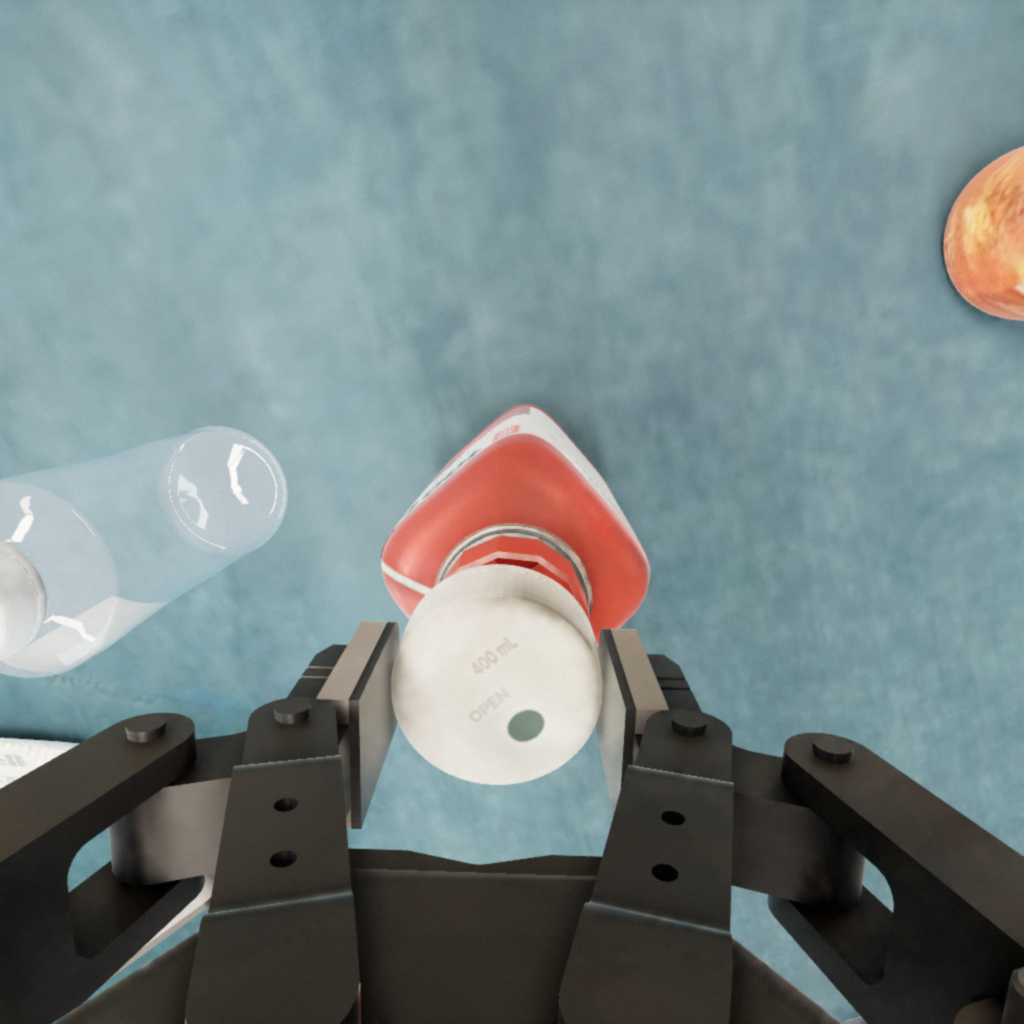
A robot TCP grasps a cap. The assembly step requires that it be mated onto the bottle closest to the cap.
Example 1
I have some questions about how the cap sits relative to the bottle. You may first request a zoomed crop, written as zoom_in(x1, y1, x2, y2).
zoom_in(340, 460, 650, 770)
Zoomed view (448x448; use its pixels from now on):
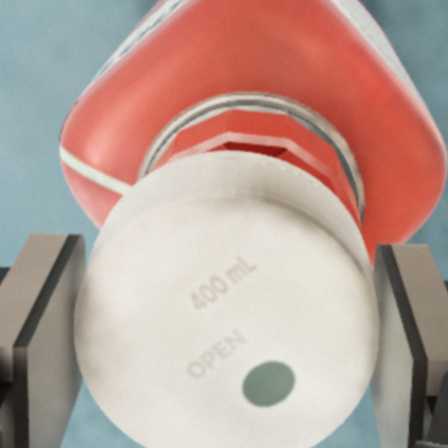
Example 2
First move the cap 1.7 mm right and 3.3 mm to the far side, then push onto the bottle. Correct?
No. That move goes the wrong way. Swing the cap's back end 4° to the near side, pivoting on its leading end. Move the cap 1.7 mm right and 3.3 mm to the near side. Then push it straight on.
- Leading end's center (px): (230, 281)
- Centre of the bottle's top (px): (245, 242)
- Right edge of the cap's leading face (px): (369, 292)
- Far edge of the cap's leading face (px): (219, 404)
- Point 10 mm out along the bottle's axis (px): (243, 267)
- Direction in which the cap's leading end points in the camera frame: [0.02, -0.27, 0.96]
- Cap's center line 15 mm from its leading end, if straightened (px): (226, 324)
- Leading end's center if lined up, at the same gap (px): (244, 261)
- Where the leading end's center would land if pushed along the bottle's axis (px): (232, 262)
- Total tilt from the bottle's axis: 4°
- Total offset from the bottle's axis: 3.7 mm
